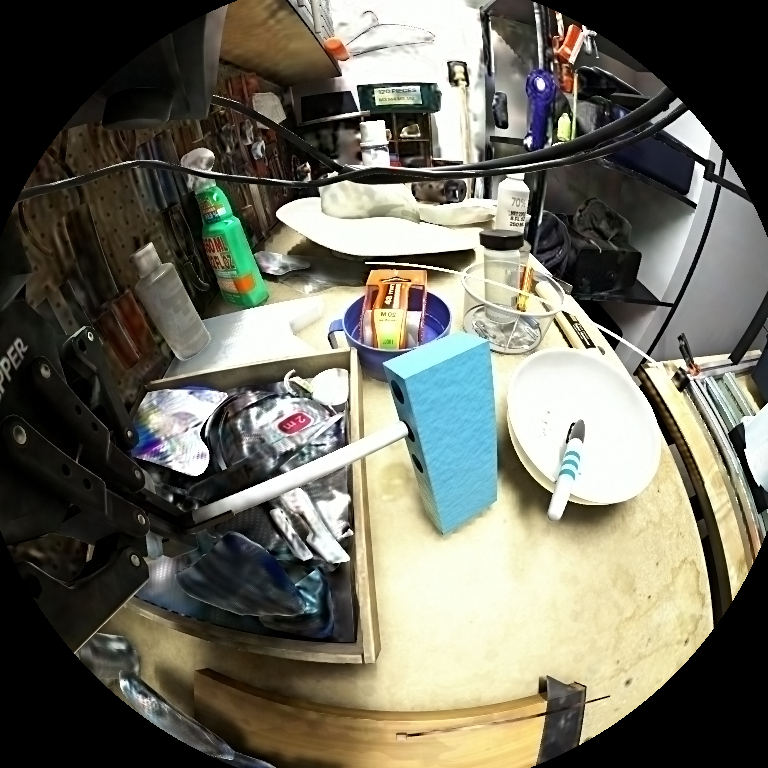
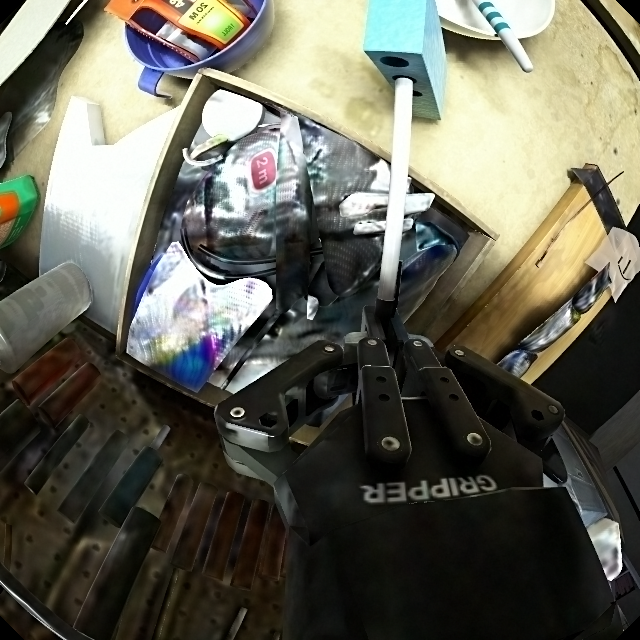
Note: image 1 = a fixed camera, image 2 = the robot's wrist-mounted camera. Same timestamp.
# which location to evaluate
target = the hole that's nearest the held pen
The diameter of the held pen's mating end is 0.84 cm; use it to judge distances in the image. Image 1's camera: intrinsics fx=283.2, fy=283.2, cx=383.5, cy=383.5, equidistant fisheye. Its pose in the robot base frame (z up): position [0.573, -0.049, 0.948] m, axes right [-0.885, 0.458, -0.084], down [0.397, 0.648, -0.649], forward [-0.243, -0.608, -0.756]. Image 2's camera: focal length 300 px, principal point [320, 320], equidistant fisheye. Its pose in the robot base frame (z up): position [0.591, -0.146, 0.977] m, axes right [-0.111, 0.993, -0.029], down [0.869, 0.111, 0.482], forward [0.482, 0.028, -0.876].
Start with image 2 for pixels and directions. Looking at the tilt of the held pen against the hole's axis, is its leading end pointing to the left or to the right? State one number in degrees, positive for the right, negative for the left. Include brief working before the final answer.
Leading end at [404, 80]
50 mm back along its center line: [398, 175]
If it were straight, that would be at [391, 174]
The difference has a component of 7.4 px to the right
At about 2.08 px/mm, that's 7.4 / 2.08 = 3.6 mm
Its tail end leans asin(3.6 / 50) = 4° that way, so its leading end points to the left
So: -4

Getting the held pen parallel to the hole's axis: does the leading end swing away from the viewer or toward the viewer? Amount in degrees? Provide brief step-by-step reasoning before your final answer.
If it were straight, the held pen would be seen about 71° from end-on
It's seen about 66° from end-on
Its tail end leans 71 - 66 = 5° toward the viewer, so its leading end points away from the viewer
So: 5° toward
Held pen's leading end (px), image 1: [404, 428]
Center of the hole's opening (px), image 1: [408, 431]
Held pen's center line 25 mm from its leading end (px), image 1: [359, 449]
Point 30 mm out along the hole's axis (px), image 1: [355, 457]
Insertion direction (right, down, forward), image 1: [0.88, -0.40, 0.24]
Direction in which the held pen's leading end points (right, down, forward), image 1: [0.86, -0.36, 0.35]
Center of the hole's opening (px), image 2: [404, 79]
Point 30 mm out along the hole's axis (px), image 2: [397, 133]
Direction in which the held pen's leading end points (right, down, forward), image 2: [0.06, -0.92, -0.39]
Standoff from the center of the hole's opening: 1.9 mm
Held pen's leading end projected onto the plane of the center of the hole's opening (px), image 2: [404, 77]
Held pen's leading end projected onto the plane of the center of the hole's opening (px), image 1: [407, 426]

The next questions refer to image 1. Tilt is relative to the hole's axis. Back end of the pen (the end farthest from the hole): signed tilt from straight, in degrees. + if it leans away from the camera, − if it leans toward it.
-7°
